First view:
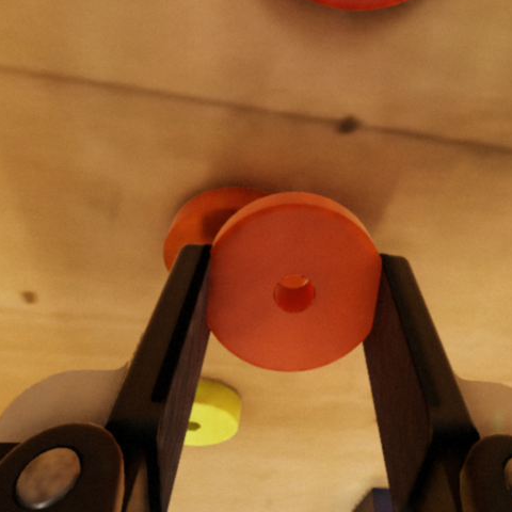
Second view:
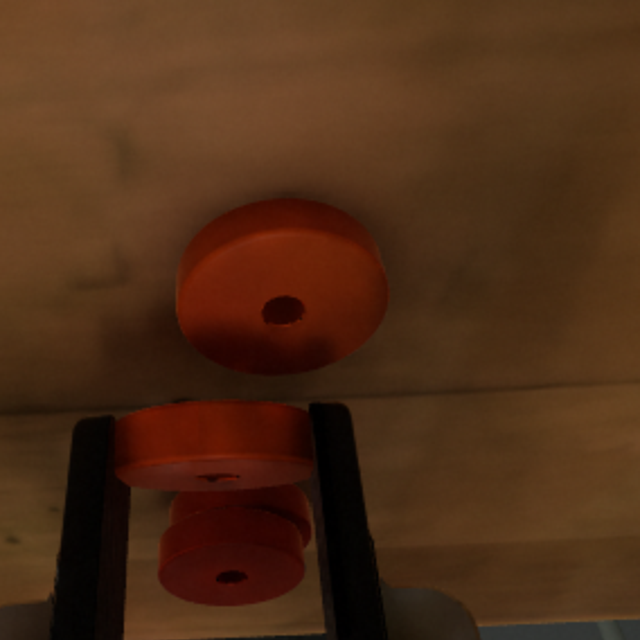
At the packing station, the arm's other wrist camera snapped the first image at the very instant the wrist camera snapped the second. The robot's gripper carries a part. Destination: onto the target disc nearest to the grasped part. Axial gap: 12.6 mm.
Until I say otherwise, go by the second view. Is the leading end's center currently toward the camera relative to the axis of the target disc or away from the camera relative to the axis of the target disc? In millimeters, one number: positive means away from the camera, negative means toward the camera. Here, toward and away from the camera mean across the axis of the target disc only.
14.0
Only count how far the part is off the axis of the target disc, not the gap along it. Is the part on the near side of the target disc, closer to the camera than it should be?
No
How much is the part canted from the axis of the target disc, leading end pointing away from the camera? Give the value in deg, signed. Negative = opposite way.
-22
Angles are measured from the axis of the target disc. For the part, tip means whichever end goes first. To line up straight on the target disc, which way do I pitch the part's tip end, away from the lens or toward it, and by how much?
Away from the lens, 22°
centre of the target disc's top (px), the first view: [237, 265]
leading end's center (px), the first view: [293, 271]
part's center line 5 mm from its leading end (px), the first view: [294, 283]
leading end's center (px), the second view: [214, 423]
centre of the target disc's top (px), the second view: [283, 311]
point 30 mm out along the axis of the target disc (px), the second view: [304, 463]
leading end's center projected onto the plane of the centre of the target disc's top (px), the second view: [212, 367]
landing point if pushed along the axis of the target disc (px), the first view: [296, 230]
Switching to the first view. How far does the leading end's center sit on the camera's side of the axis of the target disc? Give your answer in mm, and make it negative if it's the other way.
14.6
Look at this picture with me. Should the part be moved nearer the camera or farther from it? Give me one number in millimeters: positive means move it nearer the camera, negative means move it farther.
-14.6 mm
